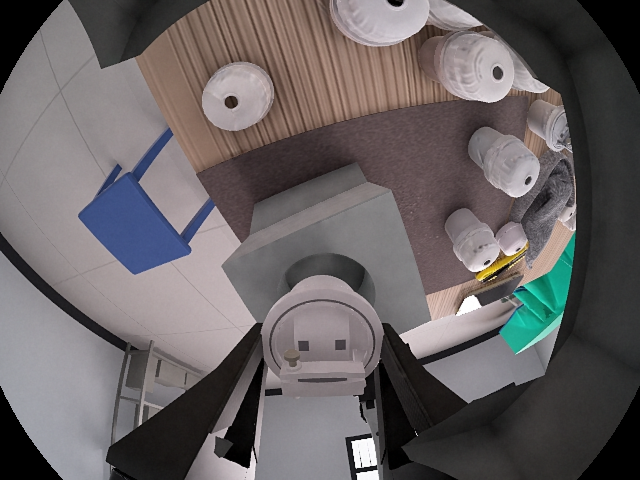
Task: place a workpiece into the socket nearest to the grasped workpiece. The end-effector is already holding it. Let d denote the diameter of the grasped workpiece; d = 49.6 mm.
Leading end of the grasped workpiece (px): (322, 309)
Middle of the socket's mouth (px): (326, 299)
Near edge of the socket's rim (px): (324, 253)
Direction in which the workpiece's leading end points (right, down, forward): [0.01, -0.12, 0.99]
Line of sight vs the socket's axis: 31°
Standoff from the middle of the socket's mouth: 5 mm
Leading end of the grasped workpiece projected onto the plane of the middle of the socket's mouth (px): (322, 304)
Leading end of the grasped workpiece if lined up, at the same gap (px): (326, 304)
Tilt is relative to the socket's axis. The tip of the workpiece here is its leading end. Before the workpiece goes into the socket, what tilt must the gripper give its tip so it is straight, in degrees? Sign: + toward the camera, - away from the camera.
+10°
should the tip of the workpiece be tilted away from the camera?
no
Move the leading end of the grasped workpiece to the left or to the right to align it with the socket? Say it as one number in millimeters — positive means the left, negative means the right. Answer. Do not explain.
-2
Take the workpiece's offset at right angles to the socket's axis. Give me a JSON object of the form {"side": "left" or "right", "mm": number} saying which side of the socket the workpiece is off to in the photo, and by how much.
{"side": "left", "mm": 2}
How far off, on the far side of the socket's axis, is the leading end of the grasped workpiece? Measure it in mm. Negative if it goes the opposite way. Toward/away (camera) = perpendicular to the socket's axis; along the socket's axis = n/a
3
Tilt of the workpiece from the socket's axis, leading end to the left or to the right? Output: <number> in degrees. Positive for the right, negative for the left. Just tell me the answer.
0
